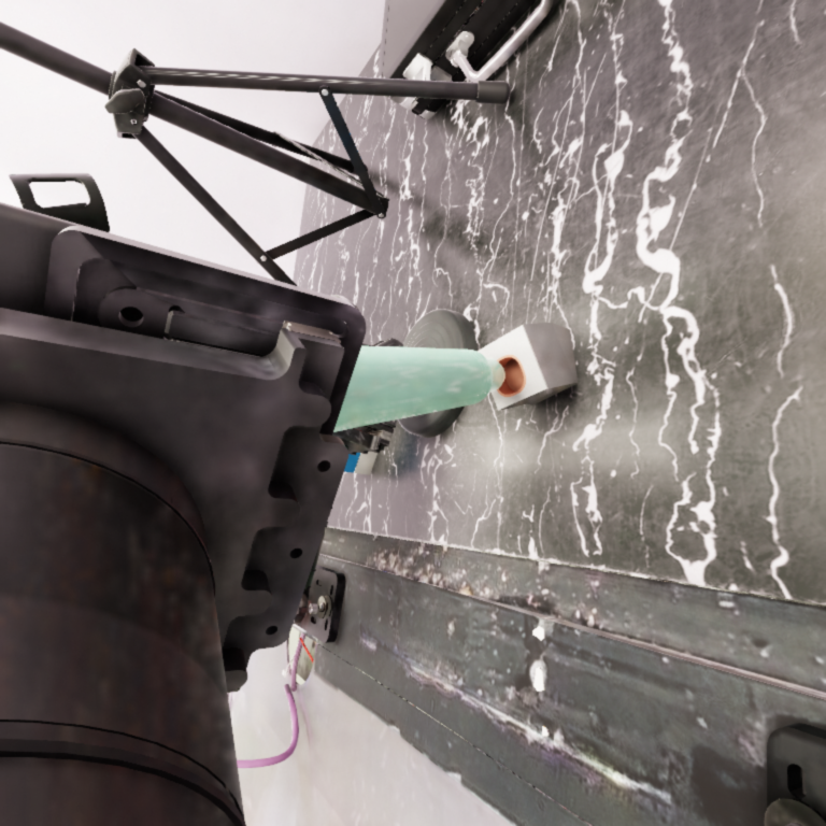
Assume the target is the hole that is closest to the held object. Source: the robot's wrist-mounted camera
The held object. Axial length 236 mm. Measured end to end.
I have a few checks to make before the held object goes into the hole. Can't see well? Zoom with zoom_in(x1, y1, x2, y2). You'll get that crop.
zoom_in(390, 280, 570, 460)
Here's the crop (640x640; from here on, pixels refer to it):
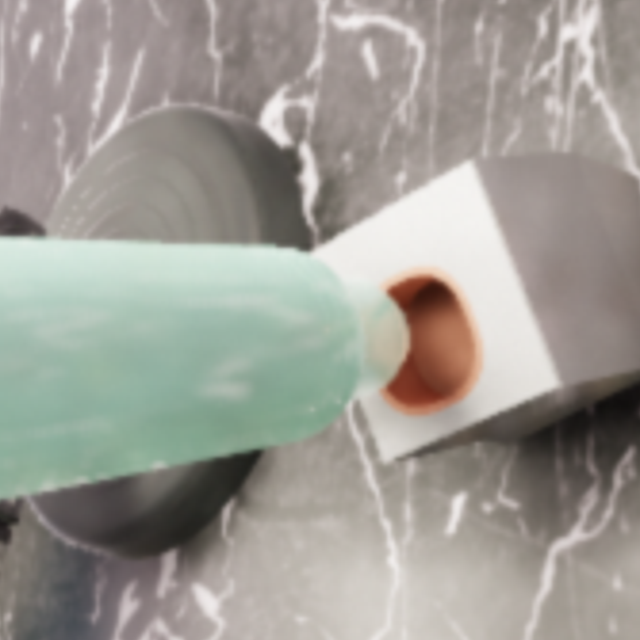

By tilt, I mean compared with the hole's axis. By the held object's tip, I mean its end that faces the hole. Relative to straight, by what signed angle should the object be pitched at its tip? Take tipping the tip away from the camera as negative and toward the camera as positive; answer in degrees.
+13°

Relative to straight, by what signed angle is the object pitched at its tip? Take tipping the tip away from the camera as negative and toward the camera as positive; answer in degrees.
-13°

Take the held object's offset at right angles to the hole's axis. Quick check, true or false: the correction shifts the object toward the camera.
True

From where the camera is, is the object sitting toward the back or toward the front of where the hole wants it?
back

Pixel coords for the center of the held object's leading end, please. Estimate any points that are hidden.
[368, 338]

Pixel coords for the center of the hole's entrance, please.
[419, 341]

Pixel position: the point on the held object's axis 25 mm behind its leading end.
[306, 343]

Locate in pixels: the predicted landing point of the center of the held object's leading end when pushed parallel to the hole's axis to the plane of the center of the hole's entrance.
[378, 336]

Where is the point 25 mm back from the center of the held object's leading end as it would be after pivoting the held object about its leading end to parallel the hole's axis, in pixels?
[278, 353]

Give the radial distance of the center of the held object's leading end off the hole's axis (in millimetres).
8.9
